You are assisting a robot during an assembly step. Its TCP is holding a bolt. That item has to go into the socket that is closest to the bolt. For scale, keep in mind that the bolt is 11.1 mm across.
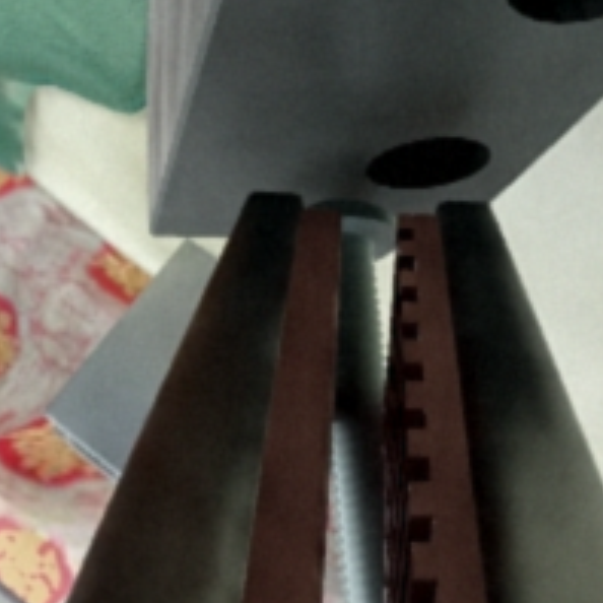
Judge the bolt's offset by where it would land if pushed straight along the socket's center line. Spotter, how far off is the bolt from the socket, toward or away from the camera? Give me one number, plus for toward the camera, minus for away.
-1.7 mm

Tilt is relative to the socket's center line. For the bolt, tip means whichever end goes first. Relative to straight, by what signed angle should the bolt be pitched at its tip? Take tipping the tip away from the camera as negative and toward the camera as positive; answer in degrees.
+7°

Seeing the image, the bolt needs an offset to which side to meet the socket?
The right
